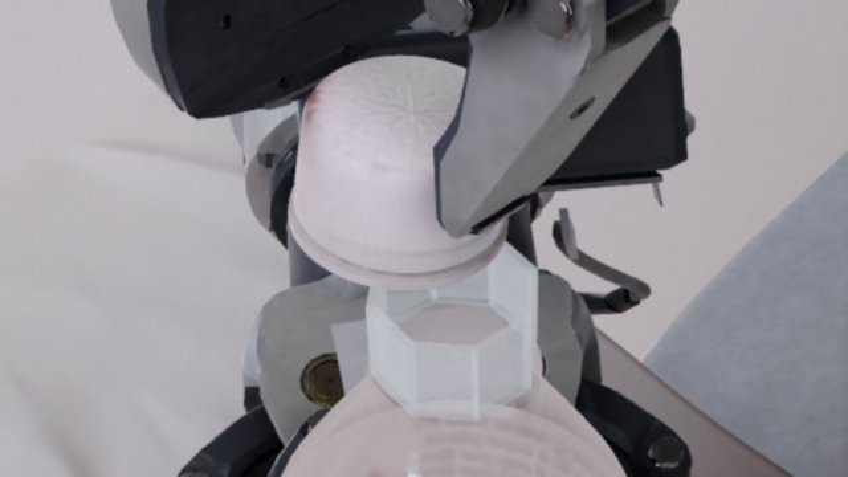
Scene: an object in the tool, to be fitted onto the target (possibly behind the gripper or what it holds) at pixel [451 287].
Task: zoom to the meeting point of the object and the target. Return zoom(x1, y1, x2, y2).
zoom(160, 0, 620, 460)
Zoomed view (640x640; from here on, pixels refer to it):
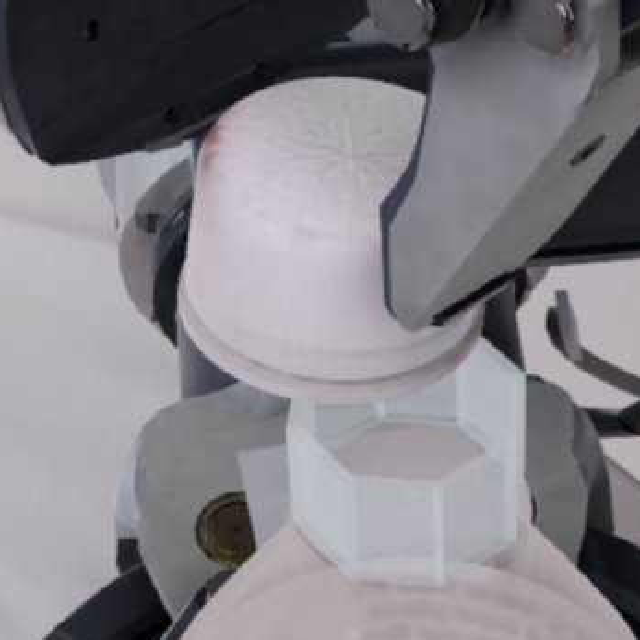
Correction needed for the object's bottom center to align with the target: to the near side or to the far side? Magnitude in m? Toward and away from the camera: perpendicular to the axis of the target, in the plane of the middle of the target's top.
Near side, 0.0056 m
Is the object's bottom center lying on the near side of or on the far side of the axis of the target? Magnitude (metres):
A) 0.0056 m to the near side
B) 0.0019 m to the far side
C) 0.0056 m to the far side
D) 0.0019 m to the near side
C
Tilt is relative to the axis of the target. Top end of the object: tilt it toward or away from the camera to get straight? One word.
toward
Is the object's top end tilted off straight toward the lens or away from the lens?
Away from the lens, 6 degrees.
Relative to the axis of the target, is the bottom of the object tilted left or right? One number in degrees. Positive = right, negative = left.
-6
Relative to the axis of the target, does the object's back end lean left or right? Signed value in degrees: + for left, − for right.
-6
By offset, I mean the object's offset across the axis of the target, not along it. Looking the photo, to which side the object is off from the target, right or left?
Left
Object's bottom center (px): (331, 302)
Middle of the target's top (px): (405, 400)
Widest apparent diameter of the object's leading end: 305 px
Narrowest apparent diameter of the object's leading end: 193 px
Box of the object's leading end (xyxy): [177, 208, 482, 404]
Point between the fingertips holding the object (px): (339, 249)
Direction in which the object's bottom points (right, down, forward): [-0.08, 0.76, 0.64]
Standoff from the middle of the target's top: 0.0101 m
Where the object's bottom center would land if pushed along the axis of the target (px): (334, 366)
